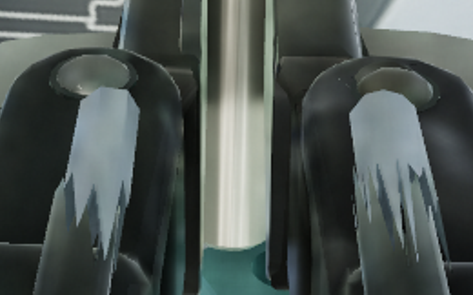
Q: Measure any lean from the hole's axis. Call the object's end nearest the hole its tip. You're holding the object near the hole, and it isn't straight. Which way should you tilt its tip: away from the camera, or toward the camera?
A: away

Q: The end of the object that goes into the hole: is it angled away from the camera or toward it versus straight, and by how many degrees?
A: Toward the camera, 6°

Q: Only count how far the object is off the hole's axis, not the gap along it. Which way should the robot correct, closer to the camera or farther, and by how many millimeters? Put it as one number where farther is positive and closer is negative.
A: +1.9 mm

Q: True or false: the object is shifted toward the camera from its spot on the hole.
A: True

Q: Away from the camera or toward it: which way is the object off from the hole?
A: toward

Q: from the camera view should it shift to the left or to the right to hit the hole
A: to the right

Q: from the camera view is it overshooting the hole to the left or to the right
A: to the left

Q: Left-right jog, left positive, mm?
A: -6.9 mm
